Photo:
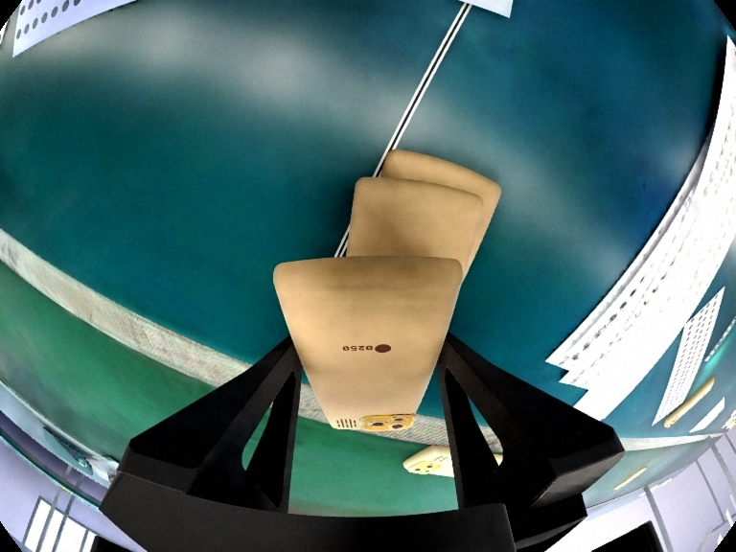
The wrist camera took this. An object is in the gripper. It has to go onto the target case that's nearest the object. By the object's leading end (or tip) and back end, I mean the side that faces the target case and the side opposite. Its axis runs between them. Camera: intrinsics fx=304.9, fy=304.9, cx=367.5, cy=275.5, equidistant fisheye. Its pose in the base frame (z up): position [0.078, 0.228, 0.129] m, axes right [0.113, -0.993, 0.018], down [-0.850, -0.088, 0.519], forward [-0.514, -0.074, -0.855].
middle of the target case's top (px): (397, 327)
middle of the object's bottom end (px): (369, 372)
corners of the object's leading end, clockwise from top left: (267, 259), (466, 254), (414, 416), (327, 419)
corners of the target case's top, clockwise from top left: (362, 189), (481, 206), (416, 404), (340, 401)
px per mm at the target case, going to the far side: 1.6
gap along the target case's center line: 21.2 mm
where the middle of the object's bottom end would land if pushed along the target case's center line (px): (368, 339)
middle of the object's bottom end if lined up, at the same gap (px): (402, 359)
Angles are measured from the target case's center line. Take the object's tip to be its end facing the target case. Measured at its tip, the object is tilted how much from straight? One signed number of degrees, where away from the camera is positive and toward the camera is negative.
-13.9°
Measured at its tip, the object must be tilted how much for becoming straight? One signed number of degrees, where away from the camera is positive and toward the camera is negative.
+13.9°
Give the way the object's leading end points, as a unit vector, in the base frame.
[0.24, 0.03, -0.97]
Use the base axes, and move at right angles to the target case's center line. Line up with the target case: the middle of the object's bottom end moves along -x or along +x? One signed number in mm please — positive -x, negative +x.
-9.4
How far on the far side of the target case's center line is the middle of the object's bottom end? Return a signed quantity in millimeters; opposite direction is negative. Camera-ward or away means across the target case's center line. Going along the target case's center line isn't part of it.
6.5
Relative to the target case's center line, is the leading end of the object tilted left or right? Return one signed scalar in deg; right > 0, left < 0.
0.9
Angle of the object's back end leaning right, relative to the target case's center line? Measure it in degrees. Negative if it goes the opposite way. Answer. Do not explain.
-0.9
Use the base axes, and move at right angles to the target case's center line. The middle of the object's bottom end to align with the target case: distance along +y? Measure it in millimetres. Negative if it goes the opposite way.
-12.8
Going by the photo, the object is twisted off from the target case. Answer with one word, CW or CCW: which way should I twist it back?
CW
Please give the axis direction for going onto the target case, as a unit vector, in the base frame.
[0.00, 0.00, -1.00]
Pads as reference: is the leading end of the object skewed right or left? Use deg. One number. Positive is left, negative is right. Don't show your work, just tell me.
0.3
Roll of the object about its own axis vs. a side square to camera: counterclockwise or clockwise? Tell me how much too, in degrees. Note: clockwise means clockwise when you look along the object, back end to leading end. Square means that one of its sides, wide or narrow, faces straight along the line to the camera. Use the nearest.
0.3° clockwise
